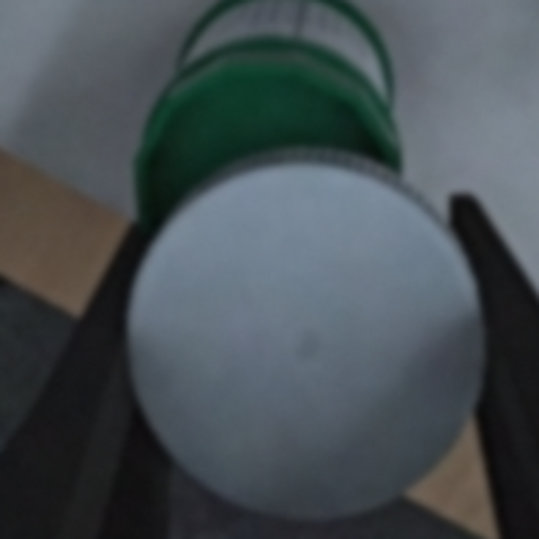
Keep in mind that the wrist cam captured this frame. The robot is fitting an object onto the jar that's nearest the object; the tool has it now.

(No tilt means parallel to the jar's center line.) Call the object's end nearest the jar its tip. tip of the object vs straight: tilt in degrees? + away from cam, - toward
+10°
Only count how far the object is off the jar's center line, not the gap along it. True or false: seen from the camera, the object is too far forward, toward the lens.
False
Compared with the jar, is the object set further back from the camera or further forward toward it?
Further back
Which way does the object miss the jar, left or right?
right
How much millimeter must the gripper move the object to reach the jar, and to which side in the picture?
6.5 mm to the left
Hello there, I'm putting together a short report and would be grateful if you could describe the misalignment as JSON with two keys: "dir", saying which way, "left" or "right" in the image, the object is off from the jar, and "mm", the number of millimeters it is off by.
{"dir": "right", "mm": 6.5}
